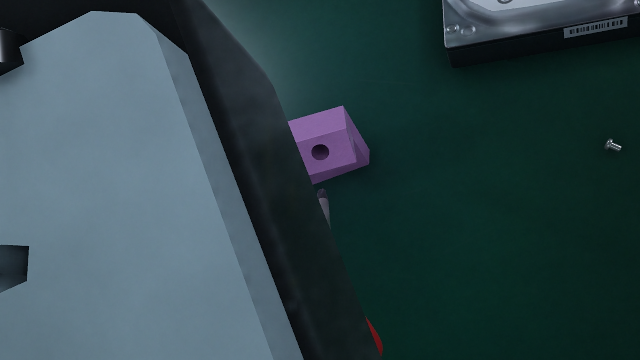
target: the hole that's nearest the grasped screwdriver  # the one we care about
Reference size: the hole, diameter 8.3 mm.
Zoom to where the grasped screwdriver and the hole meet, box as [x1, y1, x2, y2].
[250, 110, 360, 220]
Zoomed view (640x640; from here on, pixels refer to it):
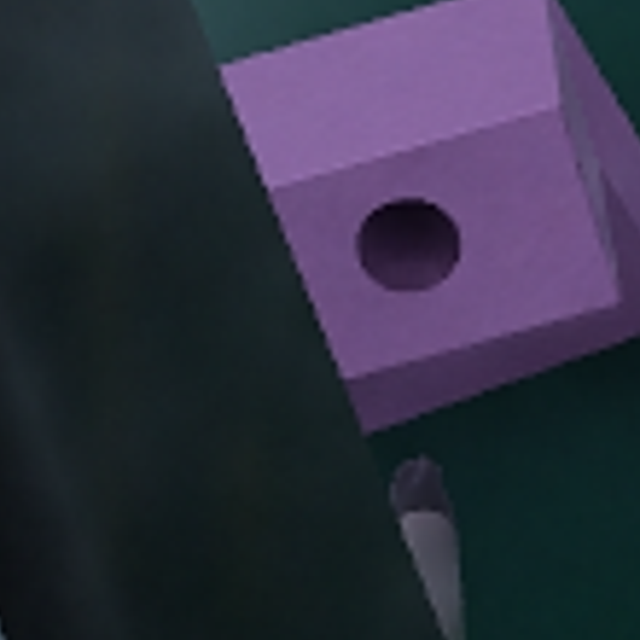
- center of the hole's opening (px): (408, 246)
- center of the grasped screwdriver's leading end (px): (418, 464)
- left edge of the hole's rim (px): (355, 249)
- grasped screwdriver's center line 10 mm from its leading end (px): (420, 518)
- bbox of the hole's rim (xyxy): [356, 198, 461, 292]
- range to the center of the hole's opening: 29.3 cm
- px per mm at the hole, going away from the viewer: 11.5
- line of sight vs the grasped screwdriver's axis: 23.1 deg
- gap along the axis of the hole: 21.9 mm
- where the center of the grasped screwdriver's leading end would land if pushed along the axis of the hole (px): (411, 332)

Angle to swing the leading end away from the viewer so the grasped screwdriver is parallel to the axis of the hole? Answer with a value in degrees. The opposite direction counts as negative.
-5.6

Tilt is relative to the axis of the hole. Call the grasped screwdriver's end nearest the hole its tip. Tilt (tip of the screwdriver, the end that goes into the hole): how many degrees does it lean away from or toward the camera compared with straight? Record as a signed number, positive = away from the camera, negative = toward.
5.6°

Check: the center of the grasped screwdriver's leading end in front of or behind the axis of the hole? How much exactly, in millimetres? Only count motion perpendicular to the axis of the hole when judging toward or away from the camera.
7.7 mm behind
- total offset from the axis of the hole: 7.7 mm
